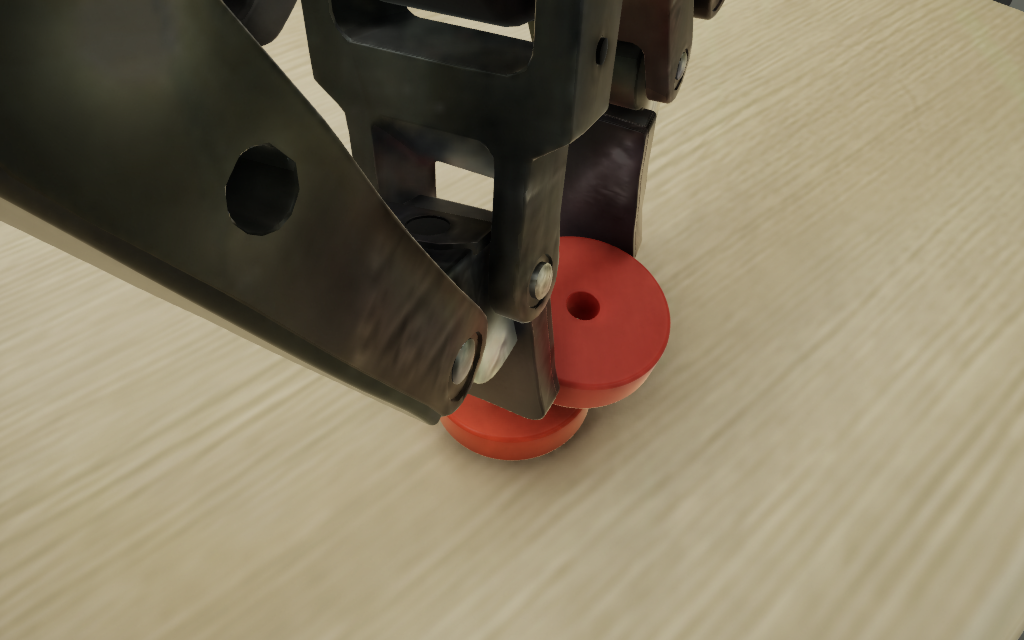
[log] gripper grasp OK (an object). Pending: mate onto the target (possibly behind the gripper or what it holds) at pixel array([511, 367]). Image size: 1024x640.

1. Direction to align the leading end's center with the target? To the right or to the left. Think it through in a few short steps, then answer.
Leading end at (572, 330), target at (511, 367)
Gap along the axis ≈ 10.3 mm
Pushed straight on, it lands at (569, 359)
Its miss has a component of 57.4 px to the right
Scale that way ≈ 4.48 px/mm
Offset = 57.4 / 4.48 = 12.8 mm
Answer: left
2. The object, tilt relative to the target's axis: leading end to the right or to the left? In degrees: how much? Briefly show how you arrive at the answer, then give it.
Leading end at (572, 330)
10 mm back along its center line: (583, 304)
If it were straight, that would be at (576, 300)
The difference has a component of 7.4 px to the right
At about 5.04 px/mm, that's 7.4 / 5.04 = 1.5 mm
Its upper end leans asin(1.5 / 10) = 9° that way, so its leading end points to the left
Answer: left, 9°
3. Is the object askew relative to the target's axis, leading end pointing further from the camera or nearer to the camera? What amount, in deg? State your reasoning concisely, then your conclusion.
Leading end at (572, 330)
10 mm back along its center line: (583, 304)
If it were straight, that would be at (576, 300)
The difference has a component of 3.7 px nearer to the camera
At about 3.84 px/mm, that's 3.7 / 3.84 = 1.0 mm
Its upper end leans asin(1.0 / 10) = 6° that way, so its leading end points further from the camera
Answer: further, 6°
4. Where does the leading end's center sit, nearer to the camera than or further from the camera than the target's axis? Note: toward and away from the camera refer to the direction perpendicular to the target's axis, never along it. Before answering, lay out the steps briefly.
Leading end at (572, 330), target at (511, 367)
Gap along the axis ≈ 10.3 mm
Pushed straight on, it lands at (569, 359)
Its miss has a component of 11.1 px further from the camera
Scale that way ≈ 3.69 px/mm
Offset = 11.1 / 3.69 = 3.0 mm
Answer: further
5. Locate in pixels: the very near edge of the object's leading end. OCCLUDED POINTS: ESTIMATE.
(569, 409)
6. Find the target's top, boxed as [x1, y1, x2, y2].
[429, 305, 593, 440]
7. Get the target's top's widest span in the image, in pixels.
164 px
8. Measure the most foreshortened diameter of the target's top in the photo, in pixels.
135 px
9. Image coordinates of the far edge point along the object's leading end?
(575, 262)
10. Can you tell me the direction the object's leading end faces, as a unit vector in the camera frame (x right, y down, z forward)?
[-0.13, 0.53, 0.84]
